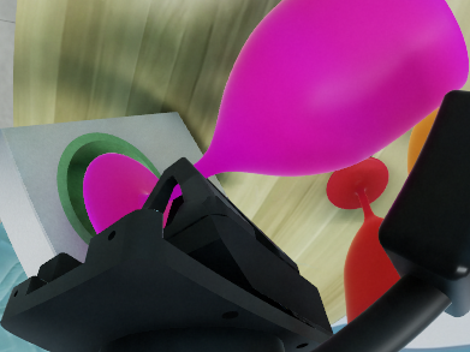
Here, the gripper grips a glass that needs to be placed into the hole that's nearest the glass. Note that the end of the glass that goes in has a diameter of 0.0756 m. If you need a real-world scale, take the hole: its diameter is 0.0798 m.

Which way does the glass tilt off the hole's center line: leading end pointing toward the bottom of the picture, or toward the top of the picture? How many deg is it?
1° down
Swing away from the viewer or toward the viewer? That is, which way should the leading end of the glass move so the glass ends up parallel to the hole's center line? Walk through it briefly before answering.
If it were straight, the glass would be seen about 47° from end-on
It's seen about 54° from end-on
Its rear end leans 54 - 47 = 7° away from the viewer, so its leading end points toward the viewer
Answer: Away
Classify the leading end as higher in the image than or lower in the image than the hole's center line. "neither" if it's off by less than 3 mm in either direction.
Lower
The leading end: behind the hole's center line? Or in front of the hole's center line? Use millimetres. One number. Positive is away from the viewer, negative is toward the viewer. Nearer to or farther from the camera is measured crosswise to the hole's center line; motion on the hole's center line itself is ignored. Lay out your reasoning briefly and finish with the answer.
Leading end at (137, 212), hole at (122, 195)
Gap along the axis ≈ 17.7 mm
Pushed straight in, it lands at (119, 222)
Its miss has a component of 17.9 px toward the viewer
Scale that way ≈ 1.15 px/mm
Offset = 17.9 / 1.15 = 15.6 mm
Answer: -15.6
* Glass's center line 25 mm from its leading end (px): (170, 190)
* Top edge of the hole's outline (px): (90, 142)
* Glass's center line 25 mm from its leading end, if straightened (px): (168, 193)
